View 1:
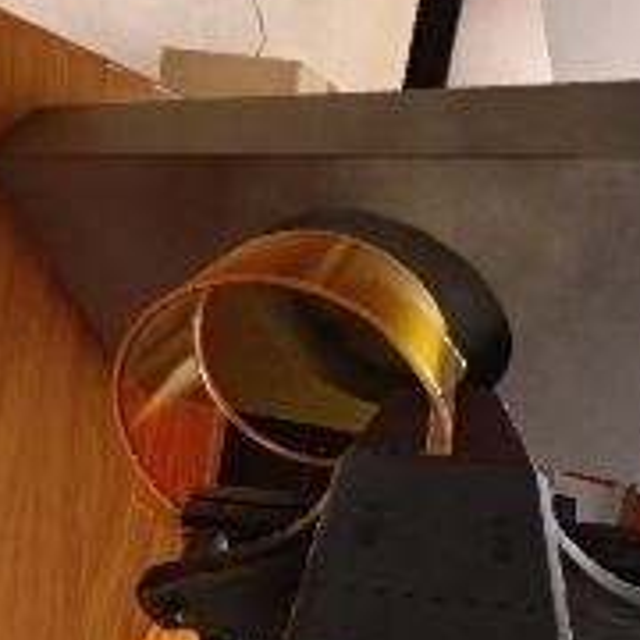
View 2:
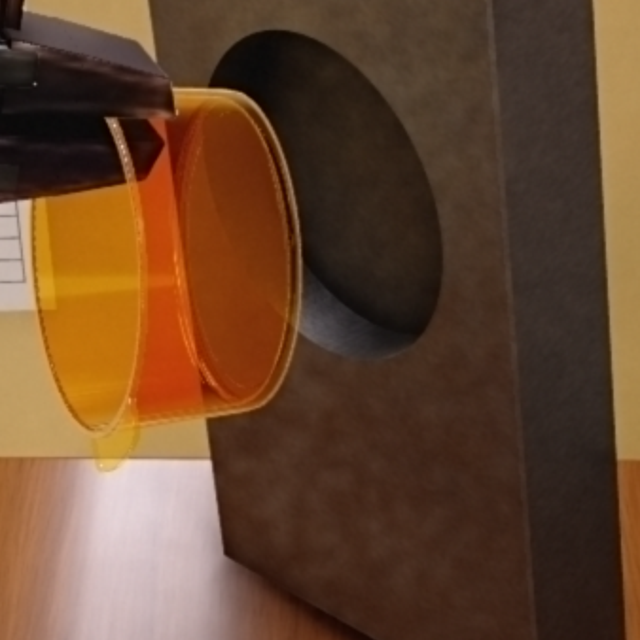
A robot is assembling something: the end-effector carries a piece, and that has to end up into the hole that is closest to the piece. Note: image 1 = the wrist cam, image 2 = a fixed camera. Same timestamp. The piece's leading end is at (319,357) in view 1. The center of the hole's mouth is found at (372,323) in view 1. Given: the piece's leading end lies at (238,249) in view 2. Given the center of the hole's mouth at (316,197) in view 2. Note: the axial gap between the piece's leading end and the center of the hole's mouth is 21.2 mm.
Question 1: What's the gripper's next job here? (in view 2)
Tilt the piece's rear end 19.6 degrees down in the image and 10.2 degrees closer to the camera, pivoting on its leading end. Move the piece 3.5 mm up in the image and 8.9 mm closer to the camera. Then slide it straight in.
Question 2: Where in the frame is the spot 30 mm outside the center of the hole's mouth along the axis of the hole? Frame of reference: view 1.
(336,397)
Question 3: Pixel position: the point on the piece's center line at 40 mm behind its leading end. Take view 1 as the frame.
(275,439)
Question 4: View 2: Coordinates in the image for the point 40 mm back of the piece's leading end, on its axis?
(82,260)
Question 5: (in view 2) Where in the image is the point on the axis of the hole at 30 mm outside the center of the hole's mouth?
(223,240)
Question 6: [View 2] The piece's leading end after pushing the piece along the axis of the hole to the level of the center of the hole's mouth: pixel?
(303,219)
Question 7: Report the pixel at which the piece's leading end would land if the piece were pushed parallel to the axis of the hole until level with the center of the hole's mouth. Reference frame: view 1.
(346,307)
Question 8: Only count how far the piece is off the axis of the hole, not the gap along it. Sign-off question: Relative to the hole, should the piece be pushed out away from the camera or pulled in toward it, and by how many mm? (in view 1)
Out away from the camera, 1.1 mm
